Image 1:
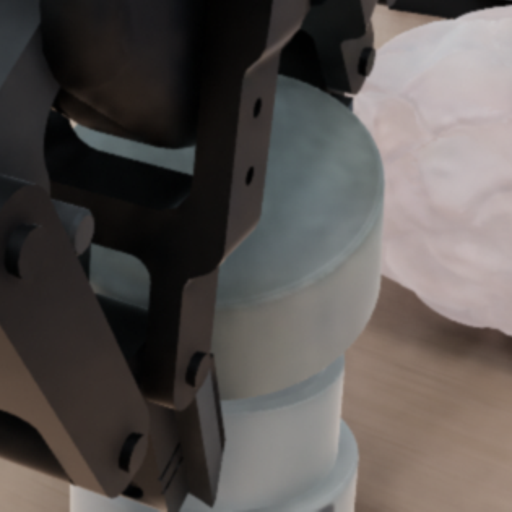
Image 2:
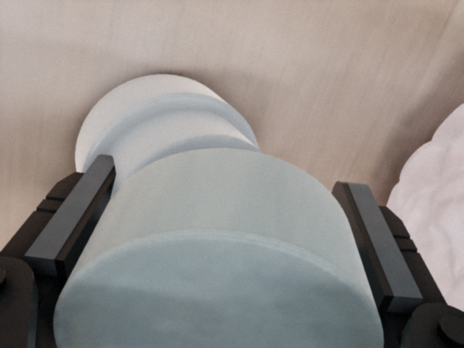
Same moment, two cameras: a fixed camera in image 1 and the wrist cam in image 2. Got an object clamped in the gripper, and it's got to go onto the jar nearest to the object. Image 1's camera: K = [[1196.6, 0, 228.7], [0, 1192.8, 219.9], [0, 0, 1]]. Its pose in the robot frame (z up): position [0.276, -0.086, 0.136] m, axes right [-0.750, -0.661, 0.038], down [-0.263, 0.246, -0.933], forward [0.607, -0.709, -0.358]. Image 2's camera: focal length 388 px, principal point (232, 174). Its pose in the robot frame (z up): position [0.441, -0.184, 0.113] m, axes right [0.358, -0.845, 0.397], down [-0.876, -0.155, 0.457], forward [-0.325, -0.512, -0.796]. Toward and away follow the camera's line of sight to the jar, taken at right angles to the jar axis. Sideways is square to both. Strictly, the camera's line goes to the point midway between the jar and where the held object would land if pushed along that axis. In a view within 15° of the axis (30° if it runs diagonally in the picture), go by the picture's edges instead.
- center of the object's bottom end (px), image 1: (222, 271)
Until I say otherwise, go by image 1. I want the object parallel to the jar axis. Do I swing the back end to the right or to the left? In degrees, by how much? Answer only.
5.4° right
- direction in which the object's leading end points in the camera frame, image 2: [0.05, -0.53, 0.84]
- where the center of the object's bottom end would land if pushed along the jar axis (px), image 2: (201, 219)
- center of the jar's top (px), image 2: (200, 219)
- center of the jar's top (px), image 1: (218, 348)
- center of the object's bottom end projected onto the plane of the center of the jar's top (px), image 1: (219, 348)
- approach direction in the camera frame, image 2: [-0.40, -0.46, 0.80]
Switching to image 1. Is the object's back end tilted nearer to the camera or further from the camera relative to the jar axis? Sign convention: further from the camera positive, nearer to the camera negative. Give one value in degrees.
-25.6
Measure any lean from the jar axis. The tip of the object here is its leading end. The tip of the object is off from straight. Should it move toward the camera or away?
toward
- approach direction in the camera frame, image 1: [-0.04, 0.93, 0.36]
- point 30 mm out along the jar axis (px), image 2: (256, 310)
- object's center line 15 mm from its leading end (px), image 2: (219, 317)
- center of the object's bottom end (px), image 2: (224, 257)
